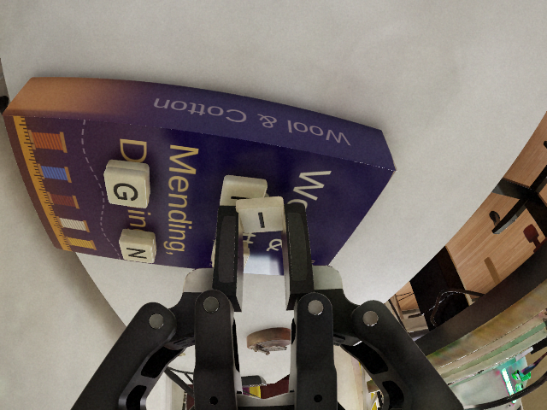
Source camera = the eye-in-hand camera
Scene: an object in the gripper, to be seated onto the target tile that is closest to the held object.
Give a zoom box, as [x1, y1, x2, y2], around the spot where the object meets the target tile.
[170, 110, 310, 250]
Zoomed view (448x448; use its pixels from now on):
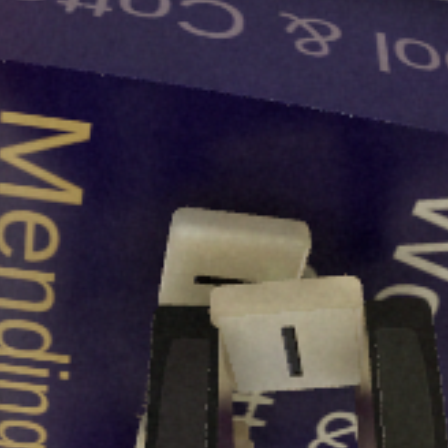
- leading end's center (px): [292, 325]
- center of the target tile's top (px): [232, 284]
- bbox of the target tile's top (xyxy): [156, 225, 314, 335]
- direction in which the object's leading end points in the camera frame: [-0.04, -0.77, 0.63]
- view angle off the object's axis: 52.2°
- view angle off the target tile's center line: 45.5°
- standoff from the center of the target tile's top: 8.9 mm
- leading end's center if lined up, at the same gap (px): [233, 331]
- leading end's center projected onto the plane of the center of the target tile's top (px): [288, 278]
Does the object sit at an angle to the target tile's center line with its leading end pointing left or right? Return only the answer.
right
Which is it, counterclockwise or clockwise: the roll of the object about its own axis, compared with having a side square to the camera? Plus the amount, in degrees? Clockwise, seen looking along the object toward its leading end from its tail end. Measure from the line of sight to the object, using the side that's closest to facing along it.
counterclockwise, 5.7°
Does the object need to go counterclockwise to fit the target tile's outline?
No
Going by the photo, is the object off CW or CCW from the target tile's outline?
It's off 18.9° CCW.
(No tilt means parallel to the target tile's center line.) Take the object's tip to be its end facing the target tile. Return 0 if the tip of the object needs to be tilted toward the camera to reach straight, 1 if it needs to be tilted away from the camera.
1
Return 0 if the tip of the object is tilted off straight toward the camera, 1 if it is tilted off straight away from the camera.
0
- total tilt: 4.9°
